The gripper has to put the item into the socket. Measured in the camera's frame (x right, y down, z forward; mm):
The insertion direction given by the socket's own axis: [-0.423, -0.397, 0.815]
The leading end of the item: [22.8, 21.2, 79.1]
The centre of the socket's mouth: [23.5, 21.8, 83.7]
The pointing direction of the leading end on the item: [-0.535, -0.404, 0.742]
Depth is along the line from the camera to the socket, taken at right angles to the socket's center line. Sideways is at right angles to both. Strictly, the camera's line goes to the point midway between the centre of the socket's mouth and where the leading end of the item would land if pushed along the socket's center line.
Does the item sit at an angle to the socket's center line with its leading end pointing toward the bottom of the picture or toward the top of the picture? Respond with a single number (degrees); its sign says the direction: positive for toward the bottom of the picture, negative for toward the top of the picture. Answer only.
4
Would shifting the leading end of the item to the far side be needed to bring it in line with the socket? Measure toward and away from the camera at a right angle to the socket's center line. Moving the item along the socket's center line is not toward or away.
yes
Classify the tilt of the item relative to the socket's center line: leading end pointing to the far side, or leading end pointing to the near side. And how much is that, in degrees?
6° to the near side
